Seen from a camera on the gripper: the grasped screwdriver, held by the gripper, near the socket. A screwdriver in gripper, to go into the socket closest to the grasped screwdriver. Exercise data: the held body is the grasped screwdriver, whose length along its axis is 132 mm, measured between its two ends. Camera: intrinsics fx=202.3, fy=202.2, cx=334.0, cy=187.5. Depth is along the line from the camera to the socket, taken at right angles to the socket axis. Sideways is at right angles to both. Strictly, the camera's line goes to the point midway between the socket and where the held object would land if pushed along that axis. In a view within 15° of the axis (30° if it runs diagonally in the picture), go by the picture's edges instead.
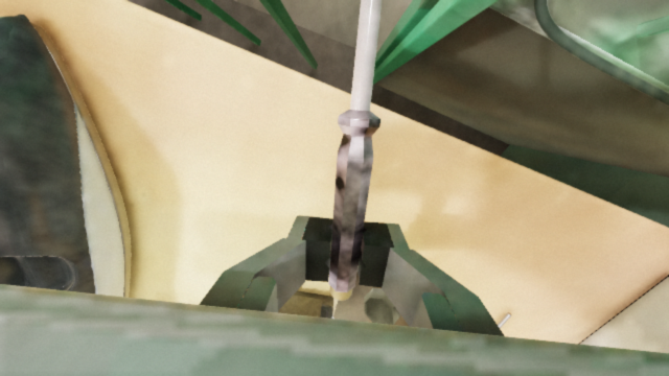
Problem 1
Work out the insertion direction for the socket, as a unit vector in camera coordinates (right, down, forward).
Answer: [-0.01, 0.72, 0.69]

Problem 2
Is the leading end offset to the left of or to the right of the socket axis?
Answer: Left

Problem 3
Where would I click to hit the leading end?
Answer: x=340, y=291

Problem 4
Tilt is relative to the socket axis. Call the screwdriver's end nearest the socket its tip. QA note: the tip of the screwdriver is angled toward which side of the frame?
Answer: Right

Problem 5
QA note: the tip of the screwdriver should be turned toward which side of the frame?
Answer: Left

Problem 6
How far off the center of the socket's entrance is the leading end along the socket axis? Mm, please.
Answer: 2.1 mm

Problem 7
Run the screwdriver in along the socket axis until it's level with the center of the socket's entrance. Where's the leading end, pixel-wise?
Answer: x=340, y=292

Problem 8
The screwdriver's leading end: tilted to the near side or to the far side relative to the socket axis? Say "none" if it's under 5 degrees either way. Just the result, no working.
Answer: Near side

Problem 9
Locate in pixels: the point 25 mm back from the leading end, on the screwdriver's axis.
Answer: x=345, y=246

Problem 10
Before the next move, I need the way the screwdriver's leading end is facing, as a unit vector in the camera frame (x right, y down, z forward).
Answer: [-0.06, 0.91, 0.41]
